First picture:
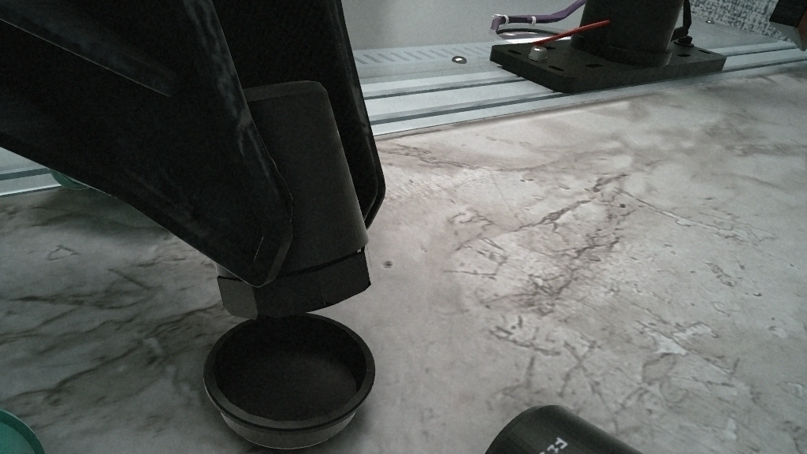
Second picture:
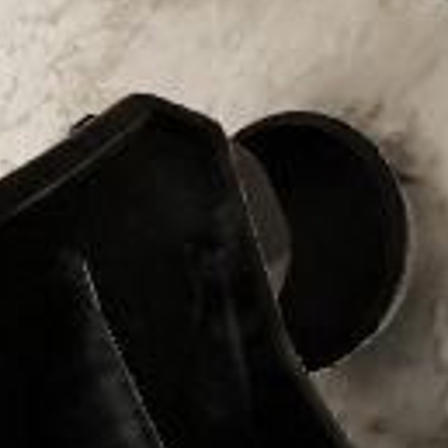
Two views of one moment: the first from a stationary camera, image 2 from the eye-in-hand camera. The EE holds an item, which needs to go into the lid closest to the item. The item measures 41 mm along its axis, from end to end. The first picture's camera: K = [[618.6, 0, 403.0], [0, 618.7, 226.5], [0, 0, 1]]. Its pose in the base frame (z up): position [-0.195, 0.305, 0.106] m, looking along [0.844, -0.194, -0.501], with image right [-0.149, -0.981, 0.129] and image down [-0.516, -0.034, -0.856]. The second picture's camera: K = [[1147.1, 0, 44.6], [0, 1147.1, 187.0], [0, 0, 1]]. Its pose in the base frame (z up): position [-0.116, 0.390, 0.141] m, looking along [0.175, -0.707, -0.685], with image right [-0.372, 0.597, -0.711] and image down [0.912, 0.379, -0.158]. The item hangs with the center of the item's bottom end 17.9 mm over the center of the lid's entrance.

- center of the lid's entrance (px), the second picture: [279, 241]
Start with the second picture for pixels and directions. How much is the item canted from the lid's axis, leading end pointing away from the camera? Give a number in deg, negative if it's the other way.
9
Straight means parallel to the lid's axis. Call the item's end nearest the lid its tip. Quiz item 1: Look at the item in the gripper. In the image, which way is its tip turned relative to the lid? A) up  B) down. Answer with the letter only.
A
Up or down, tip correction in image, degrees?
Down 24°
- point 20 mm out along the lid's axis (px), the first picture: [295, 288]
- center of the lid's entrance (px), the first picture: [291, 363]
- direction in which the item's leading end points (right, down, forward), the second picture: [0.63, -0.28, 0.72]
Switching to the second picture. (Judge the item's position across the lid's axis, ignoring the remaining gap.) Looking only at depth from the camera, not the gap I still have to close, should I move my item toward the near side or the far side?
Toward the near side.
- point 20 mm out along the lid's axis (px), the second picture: [187, 220]
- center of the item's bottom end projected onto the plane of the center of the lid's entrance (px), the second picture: [266, 247]
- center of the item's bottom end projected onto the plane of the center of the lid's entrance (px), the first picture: [298, 357]
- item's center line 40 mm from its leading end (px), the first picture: [260, 95]
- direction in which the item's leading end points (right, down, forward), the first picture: [0.17, 0.97, 0.19]
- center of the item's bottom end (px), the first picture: [302, 292]
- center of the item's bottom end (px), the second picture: [184, 229]
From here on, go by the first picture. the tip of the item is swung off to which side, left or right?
right
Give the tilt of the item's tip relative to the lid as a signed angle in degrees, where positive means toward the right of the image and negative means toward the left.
+15°
